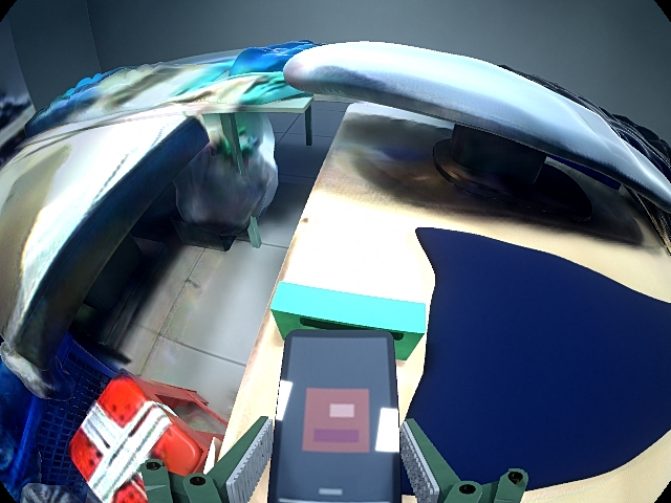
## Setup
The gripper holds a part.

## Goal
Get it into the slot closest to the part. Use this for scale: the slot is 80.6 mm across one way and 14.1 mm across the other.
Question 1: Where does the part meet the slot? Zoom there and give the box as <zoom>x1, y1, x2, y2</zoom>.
<zoom>190, 143, 550, 503</zoom>
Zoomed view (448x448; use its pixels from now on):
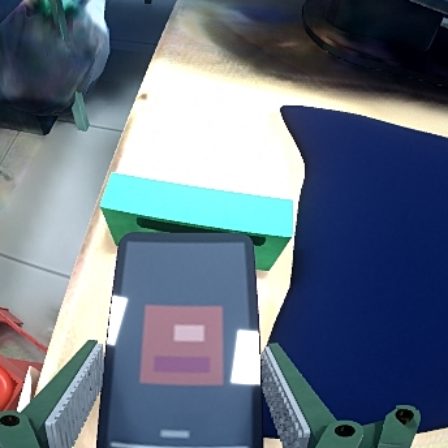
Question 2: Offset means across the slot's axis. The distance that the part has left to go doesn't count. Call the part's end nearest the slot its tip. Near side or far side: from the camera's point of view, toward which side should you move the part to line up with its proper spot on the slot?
Far side
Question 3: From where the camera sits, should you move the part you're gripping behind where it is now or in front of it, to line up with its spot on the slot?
Behind
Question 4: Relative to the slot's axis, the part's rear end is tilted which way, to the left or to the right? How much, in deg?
9° right
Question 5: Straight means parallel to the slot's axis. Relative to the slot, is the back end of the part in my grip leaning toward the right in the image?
Yes
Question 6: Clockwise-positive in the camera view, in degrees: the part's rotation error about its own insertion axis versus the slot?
-3°
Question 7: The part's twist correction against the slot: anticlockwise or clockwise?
The twist correction is clockwise.
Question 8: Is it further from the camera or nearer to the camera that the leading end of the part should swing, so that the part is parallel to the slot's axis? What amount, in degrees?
3° nearer
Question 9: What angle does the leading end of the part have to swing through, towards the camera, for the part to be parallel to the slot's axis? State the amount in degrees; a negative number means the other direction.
+3
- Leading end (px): x=185, y=234
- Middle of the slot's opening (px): x=200, y=232
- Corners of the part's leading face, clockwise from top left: x=126, y=229, x=245, y=230, x=244, y=236, x=128, y=236
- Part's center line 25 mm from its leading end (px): x=184, y=275
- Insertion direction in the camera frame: [0.18, -0.74, 0.64]
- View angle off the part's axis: 63°
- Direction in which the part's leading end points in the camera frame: [0.03, -0.72, 0.69]
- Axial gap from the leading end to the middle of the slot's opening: 9.1 mm
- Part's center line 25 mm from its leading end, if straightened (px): x=177, y=275
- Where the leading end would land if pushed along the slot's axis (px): x=188, y=220
